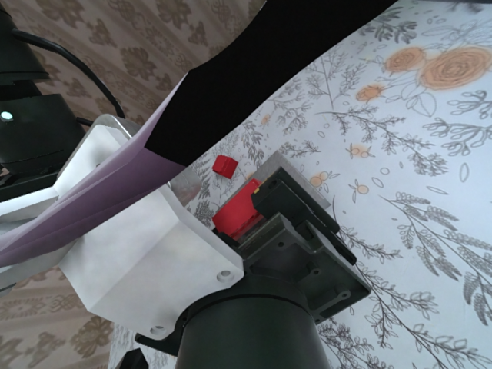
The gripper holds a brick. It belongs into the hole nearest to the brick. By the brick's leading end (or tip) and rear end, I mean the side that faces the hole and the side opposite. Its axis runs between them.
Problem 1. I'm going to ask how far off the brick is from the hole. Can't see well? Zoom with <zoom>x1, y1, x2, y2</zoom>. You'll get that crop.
<zoom>190, 180, 290, 280</zoom>
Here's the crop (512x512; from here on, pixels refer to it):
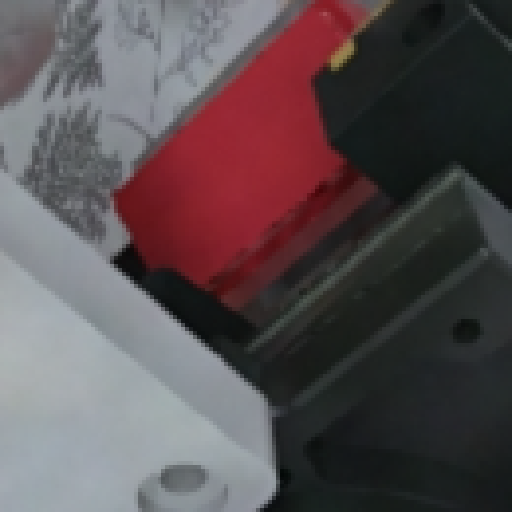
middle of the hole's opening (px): [335, 163]
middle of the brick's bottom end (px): [298, 159]
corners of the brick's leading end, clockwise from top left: [161, 192], [362, 4], [459, 120], [235, 312]
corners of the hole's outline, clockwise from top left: [215, 194], [404, 16], [482, 124], [265, 311]
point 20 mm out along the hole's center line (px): [278, 143]
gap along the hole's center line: 13 mm
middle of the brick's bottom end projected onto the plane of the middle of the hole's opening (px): [333, 171]
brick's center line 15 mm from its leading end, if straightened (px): [252, 143]
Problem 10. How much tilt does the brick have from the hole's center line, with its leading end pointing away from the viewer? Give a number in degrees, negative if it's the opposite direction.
16
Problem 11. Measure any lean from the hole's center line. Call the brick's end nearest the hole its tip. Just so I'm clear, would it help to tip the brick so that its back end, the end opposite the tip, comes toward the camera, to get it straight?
No
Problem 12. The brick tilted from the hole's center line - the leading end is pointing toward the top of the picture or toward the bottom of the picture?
up
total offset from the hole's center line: 2 mm
